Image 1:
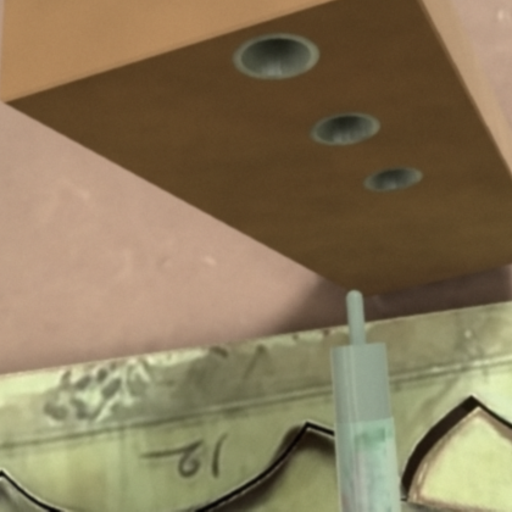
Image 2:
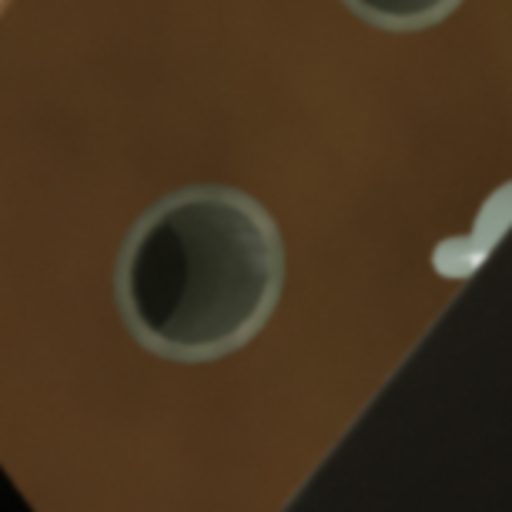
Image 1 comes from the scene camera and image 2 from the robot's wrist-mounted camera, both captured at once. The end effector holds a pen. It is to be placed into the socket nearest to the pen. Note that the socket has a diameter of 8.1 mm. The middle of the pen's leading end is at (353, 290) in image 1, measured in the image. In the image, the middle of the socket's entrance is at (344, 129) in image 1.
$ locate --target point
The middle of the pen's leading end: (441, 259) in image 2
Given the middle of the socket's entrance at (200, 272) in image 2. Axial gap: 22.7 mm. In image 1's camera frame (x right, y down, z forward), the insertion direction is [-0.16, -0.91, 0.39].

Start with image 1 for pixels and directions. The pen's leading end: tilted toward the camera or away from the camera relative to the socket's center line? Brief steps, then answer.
If it were straight, the pen would be seen about 75° from end-on
It's seen about 84° from end-on
Its rear end leans 84 - 75 = 9° away from the camera, so its leading end points toward the camera
Final answer: Toward
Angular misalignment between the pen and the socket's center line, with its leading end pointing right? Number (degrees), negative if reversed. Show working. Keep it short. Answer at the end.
Leading end at (353, 290)
20 mm back along its center line: (365, 449)
If it were straight, that would be at (374, 448)
The difference has a component of 8.9 px left
At about 8.06 px/mm, that's 8.9 / 8.06 = 1.1 mm
Its rear end leans asin(1.1 / 20) = 3° that way, so its leading end points right
Final answer: 3
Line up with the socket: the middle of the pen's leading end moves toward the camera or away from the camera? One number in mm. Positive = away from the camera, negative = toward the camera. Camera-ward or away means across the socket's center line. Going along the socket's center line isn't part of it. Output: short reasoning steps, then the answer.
Image 1: leading end at (353, 290), socket at (344, 129)
Image 2: leading end at (441, 259), socket at (200, 272)
Let g be the gap along the axis, d the offset away from image 1's camera, and s the offset to the right in image 1
s ≈ -1.7 mm
In image 1 it looks 21.3 mm out along the axis: 0.9 g + 0.44 d = 21.3
In image 2 it looks -0.1 mm across the axis (down is positive): -0.65 d - 0.76 s = -0.1
Solving: g = 22.6 mm, d = 2.1 mm
Final answer: -2.1
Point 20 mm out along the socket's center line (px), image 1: (363, 264)
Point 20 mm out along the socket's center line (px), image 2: (368, 264)
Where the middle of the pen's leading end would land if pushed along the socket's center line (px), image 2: (246, 268)
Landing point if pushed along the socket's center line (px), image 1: (334, 137)
